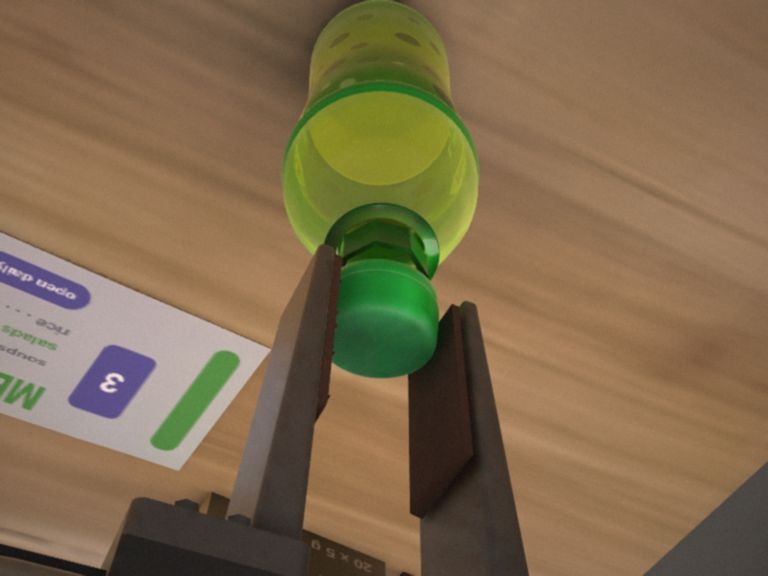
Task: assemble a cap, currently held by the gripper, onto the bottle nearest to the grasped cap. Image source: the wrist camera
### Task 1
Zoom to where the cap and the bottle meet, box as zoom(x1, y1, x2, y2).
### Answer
zoom(270, 200, 450, 380)
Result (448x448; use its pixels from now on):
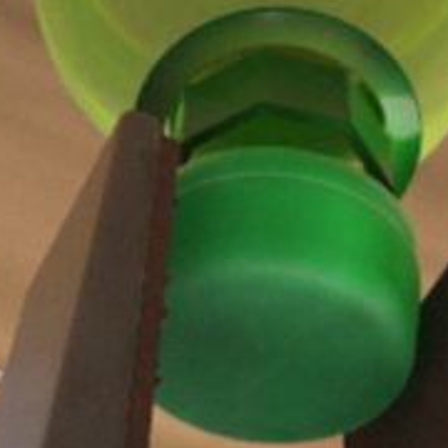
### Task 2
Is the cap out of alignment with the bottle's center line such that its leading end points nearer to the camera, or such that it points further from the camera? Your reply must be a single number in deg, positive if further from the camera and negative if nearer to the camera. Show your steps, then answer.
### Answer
Leading end at (275, 247)
10 mm back along its center line: (268, 320)
If it were straight, that would be at (276, 302)
The difference has a component of 20.0 px further from the camera
At about 8.25 px/mm, that's 20.0 / 8.25 = 2.4 mm
Its tail end leans asin(2.4 / 10) = 14° that way, so its leading end points nearer to the camera
=> -14
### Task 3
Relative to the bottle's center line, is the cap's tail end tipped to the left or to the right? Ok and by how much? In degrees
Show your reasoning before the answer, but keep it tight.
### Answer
Leading end at (275, 247)
10 mm back along its center line: (268, 320)
If it were straight, that would be at (276, 302)
The difference has a component of 7.9 px to the left
At about 10.1 px/mm, that's 7.9 / 10.1 = 0.8 mm
Its tail end leans asin(0.8 / 10) = 5° that way, so its leading end points to the right
=> Left, 5 degrees
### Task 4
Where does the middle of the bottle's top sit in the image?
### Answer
(276, 203)
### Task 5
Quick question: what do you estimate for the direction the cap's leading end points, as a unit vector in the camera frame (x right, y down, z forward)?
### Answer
[0.07, -0.72, 0.69]
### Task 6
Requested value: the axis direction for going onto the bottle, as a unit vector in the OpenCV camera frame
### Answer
[-0.01, -0.54, 0.84]
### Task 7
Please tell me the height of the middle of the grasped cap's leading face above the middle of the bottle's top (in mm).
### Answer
5.3 mm
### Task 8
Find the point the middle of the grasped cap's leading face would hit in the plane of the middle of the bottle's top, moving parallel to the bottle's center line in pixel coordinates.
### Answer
(275, 219)
